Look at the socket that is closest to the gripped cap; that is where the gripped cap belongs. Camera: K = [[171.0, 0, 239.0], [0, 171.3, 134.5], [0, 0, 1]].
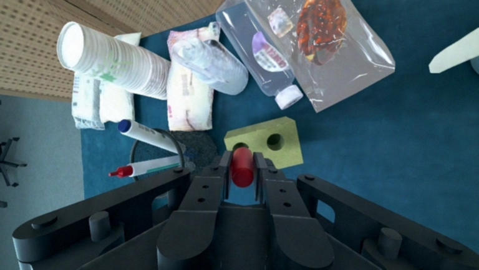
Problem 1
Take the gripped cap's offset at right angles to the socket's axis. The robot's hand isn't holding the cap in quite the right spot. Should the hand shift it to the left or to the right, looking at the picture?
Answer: It should shift it to the left.

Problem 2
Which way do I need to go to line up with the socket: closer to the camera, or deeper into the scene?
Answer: Deeper into the scene.

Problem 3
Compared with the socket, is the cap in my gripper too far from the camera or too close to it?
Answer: It's too close to the camera.
